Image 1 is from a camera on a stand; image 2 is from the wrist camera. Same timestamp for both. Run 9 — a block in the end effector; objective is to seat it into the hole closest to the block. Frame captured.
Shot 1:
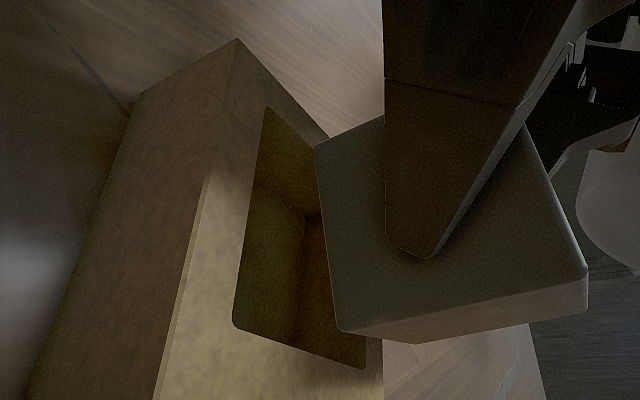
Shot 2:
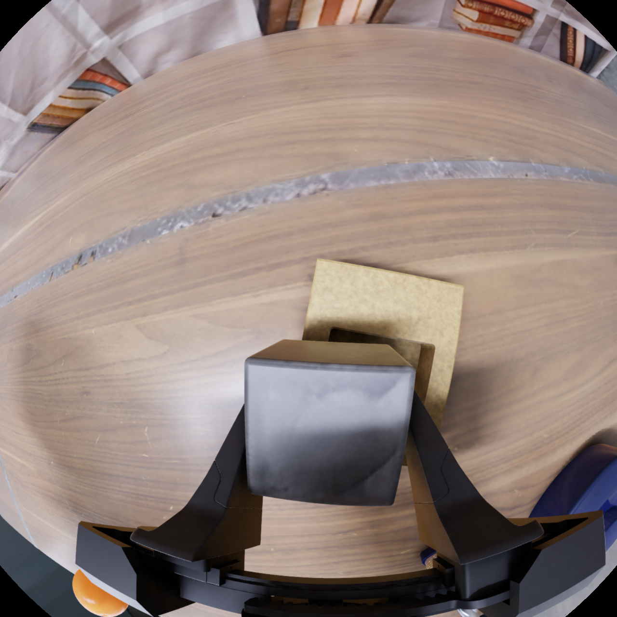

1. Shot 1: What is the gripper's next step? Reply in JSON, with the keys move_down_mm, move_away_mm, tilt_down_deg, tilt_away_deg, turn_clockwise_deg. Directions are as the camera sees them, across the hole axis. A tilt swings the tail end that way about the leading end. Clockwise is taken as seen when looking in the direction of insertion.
{"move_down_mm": -4.8, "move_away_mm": -20.9, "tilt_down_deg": 6, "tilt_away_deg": -3, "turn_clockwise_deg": 8}
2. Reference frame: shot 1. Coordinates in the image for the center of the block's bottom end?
(364, 252)
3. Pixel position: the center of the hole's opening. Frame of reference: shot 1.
(318, 244)
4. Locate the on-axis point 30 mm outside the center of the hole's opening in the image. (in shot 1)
(423, 222)
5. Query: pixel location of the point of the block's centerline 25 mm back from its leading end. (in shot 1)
(441, 228)
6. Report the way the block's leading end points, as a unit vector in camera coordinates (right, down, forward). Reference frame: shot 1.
[-0.85, 0.33, 0.41]
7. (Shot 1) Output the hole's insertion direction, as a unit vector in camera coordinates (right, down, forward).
[-0.84, 0.23, 0.48]
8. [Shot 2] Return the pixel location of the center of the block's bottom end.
(332, 394)
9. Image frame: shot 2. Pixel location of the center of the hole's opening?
(373, 390)
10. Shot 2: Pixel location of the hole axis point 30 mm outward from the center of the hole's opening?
(383, 403)
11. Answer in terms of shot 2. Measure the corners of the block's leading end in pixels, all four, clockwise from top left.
(281, 338), (390, 344), (379, 443), (279, 436)
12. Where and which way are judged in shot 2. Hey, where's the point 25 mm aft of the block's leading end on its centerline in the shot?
(329, 412)
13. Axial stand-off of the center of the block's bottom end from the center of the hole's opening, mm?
4 mm
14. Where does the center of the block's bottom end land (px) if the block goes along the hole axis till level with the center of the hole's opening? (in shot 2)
(332, 392)
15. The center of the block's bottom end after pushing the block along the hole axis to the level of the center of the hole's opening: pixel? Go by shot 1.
(354, 254)
